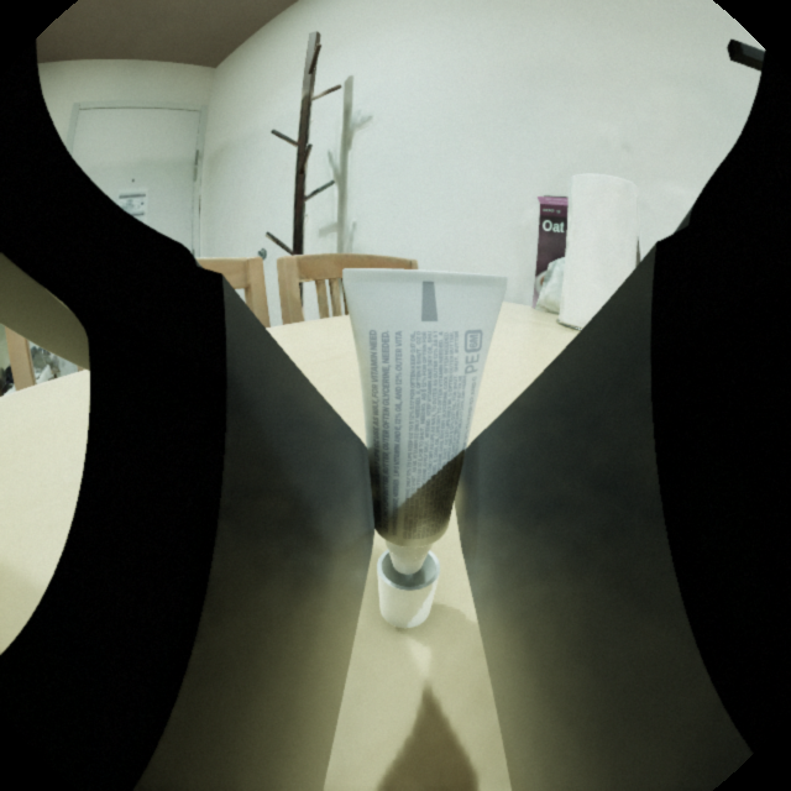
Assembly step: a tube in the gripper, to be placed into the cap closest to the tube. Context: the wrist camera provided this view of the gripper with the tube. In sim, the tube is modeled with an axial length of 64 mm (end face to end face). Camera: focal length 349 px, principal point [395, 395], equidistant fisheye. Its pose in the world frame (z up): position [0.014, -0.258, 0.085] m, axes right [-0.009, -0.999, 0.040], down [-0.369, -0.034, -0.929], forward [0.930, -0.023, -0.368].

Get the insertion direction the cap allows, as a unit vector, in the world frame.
[0.00, 0.00, -1.00]

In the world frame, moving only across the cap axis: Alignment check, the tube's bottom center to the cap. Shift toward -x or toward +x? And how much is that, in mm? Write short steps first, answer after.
Move to the right ≈ 0.4 mm, along [-0.11, -0.99, 0.00]
Move further from the camera ≈ 0.2 mm, along [0.99, -0.11, 0.00]
x: 0.4 × -0.11 + 0.2 × 0.99 = 0.2 mm
=> +x, 0.2 mm

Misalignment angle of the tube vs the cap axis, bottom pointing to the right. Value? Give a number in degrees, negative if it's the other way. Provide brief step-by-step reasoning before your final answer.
Bottom at [407, 564]
50 mm back along its center line: [423, 360]
If it were straight, that would be at [424, 353]
The difference has a component of 0.0 px to the right
At about 6.26 px/mm, that's 0.0 / 6.26 = 0.0 mm
Its back end leans asin(0.0 / 50) = 0° that way
=> 0

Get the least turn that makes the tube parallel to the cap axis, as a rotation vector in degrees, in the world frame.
[0, 4, 0]

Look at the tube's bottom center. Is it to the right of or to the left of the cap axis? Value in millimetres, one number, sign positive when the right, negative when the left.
-0.4

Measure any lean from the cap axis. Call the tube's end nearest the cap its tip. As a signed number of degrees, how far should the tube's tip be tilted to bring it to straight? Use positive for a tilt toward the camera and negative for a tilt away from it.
+4°

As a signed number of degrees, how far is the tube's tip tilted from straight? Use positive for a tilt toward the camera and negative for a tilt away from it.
-4°

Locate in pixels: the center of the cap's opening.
[408, 565]

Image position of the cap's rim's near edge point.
[406, 586]

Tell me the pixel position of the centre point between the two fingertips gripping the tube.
[412, 479]

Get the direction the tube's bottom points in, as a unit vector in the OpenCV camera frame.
[-0.03, 0.90, 0.44]

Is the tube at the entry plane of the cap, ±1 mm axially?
Yes

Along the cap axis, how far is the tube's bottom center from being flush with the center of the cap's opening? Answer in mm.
0.9 mm

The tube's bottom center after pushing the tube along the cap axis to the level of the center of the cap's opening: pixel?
[407, 566]

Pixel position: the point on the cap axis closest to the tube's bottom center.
[409, 563]
